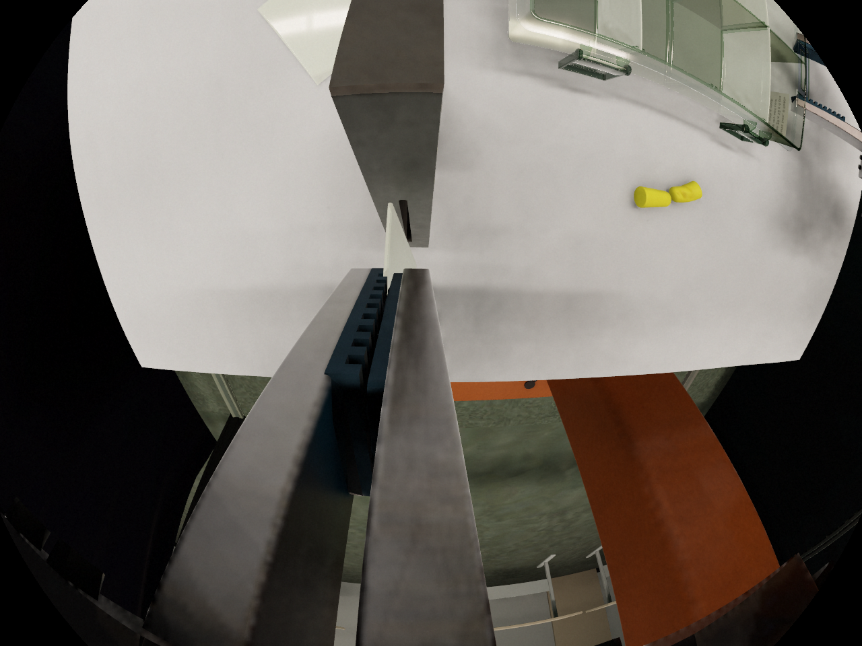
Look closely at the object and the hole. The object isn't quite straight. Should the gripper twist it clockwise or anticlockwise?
clockwise

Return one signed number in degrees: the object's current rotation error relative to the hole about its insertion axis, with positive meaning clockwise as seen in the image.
-7

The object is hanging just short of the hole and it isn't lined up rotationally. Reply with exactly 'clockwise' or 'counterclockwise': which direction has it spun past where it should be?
counterclockwise

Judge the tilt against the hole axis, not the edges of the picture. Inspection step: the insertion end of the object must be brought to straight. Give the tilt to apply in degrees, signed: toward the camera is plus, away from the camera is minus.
9°

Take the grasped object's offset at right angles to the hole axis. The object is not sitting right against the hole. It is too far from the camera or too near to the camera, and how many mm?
Too near to the camera, by 4.5 mm.

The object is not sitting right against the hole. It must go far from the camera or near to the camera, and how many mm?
Far from the camera, by 4.5 mm.
